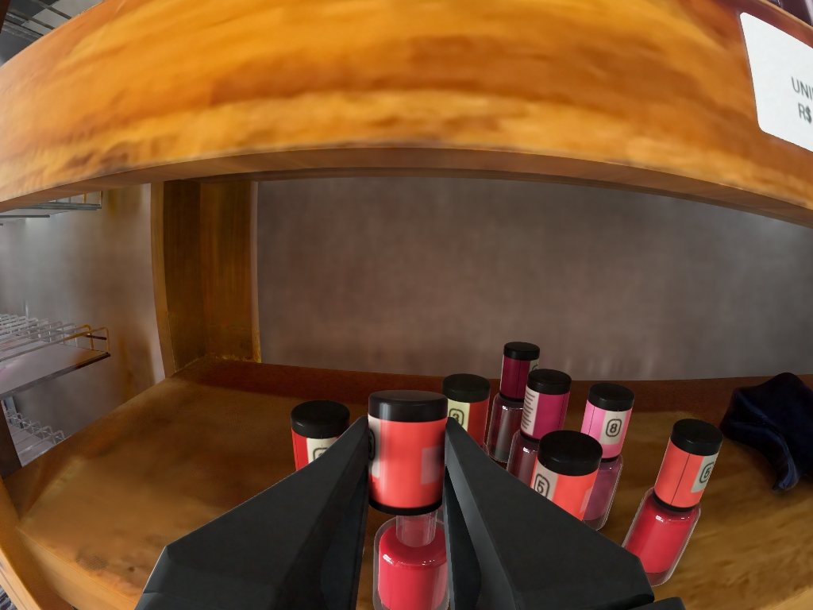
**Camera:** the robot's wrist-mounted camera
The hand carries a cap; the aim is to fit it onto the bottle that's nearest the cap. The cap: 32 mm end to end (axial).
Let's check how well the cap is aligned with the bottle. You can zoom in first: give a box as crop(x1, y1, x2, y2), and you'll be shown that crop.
crop(270, 340, 500, 570)
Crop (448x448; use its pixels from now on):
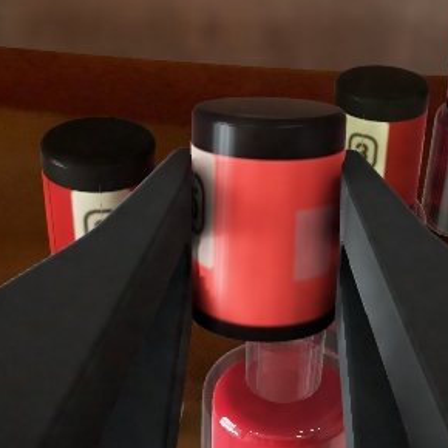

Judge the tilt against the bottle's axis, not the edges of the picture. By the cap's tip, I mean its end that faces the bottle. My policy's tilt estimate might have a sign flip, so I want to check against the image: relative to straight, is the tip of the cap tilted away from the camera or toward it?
The tip is tilted toward the camera.

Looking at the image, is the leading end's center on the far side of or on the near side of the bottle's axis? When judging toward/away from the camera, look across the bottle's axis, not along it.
near side

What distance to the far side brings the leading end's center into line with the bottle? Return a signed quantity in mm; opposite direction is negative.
8.0

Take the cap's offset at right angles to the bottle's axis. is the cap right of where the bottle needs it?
no

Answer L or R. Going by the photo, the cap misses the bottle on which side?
L
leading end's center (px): (262,311)
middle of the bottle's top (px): (286,329)
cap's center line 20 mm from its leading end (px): (267,186)
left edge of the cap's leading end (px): (190,307)
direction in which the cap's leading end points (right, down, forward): [-0.03, 1.00, -0.07]
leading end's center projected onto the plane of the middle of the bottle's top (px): (260,359)
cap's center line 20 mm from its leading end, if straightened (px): (267,200)
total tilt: 15°
